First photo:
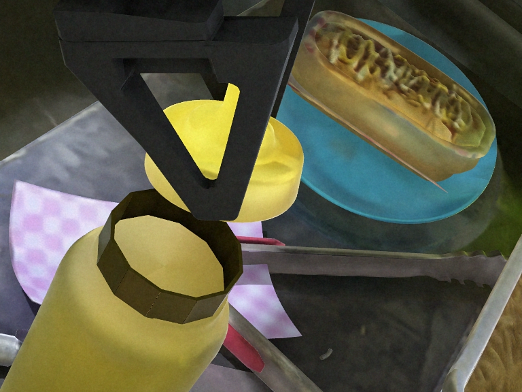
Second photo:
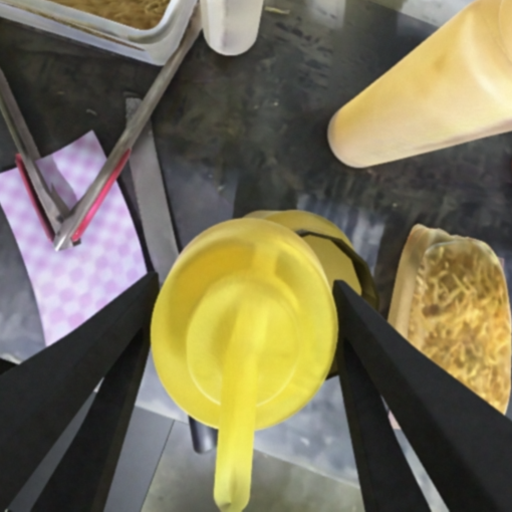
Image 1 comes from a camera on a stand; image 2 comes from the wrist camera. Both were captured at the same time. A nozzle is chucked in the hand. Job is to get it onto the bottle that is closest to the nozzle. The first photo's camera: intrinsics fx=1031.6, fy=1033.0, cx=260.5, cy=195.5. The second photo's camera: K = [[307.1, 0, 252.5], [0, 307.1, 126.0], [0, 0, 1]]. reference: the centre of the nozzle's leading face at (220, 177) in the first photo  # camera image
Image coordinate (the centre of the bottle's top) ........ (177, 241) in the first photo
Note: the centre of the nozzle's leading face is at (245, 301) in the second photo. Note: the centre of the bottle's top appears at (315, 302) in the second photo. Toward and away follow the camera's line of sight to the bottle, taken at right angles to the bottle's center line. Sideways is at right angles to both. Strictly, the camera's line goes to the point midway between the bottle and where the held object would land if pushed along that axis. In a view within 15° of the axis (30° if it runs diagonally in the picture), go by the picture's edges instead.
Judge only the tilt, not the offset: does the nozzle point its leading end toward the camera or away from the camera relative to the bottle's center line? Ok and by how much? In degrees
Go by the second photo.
toward, 10°
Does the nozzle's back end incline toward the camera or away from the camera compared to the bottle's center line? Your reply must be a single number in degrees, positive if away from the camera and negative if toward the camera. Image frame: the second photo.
10
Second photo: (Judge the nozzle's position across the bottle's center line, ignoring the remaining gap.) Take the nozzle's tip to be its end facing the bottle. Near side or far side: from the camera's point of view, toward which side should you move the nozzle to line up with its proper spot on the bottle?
Far side
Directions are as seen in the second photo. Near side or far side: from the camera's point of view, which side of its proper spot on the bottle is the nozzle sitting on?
Near side
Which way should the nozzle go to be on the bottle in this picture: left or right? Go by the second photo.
right
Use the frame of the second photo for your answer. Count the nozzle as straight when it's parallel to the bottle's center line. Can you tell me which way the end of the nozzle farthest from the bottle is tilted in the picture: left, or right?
Left
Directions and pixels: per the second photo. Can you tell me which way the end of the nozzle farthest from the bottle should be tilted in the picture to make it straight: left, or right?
Right
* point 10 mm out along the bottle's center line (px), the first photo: (188, 223)
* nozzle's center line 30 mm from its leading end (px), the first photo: (235, 105)
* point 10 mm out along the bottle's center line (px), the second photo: (323, 311)
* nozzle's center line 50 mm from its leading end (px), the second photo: (234, 474)
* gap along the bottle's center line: 12.9 mm
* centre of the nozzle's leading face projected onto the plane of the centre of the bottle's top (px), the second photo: (244, 291)
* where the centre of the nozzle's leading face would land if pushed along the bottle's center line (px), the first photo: (207, 200)
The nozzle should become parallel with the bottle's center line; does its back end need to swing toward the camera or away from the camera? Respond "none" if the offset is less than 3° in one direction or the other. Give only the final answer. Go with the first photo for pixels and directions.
toward
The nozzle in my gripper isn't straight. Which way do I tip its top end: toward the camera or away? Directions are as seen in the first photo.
Toward the camera.
